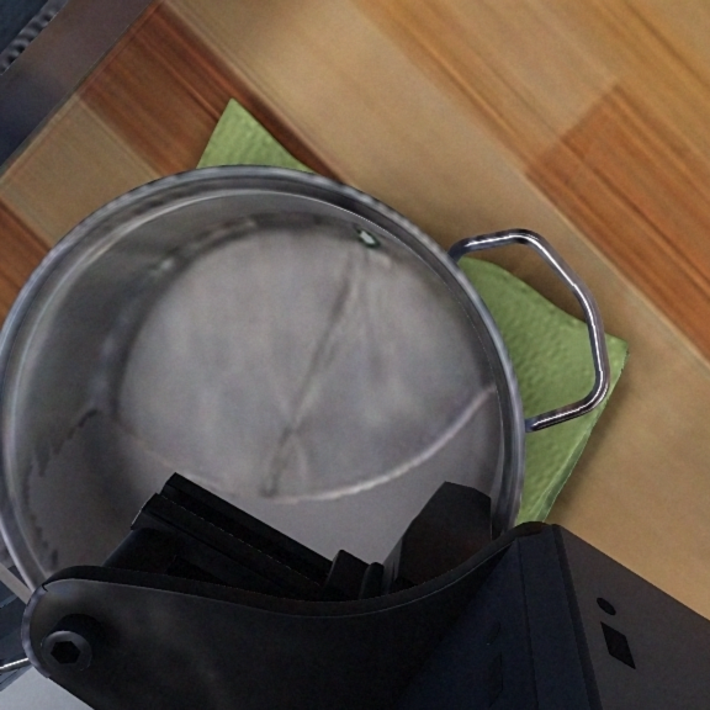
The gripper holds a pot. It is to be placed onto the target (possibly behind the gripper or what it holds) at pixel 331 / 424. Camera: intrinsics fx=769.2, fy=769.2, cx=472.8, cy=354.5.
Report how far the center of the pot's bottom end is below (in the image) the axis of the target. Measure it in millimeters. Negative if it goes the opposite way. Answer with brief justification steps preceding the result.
Leading end at [297, 421], target at [331, 424]
Gap along the axis ≈ 13.2 mm
Pushed straight on, it lands at [312, 411]
Its miss has a component of 13.2 px up in the image
Scale that way ≈ 4.3 px/mm
Offset = 13.2 / 4.3 = 3.1 mm
Answer: -3.1
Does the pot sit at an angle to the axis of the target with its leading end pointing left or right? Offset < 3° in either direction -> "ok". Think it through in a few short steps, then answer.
Leading end at [297, 421]
20 mm back along its center line: [264, 437]
If it were straight, that would be at [268, 439]
The difference has a component of 3.7 px left
At about 5.29 px/mm, that's 3.7 / 5.29 = 0.7 mm
Its back end leans asin(0.7 / 20) = 2° that way, so its leading end points right
Answer: ok
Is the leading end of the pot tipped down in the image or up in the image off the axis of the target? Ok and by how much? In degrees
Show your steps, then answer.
Leading end at [297, 421]
20 mm back along its center line: [264, 437]
If it were straight, that would be at [268, 439]
The difference has a component of 1.6 px up in the image
At about 5.28 px/mm, that's 1.6 / 5.28 = 0.3 mm
Its back end leans asin(0.3 / 20) = 1° that way, so its leading end points down in the image
Answer: Down, 1°
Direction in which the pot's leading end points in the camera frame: [0.08, -0.07, 0.99]
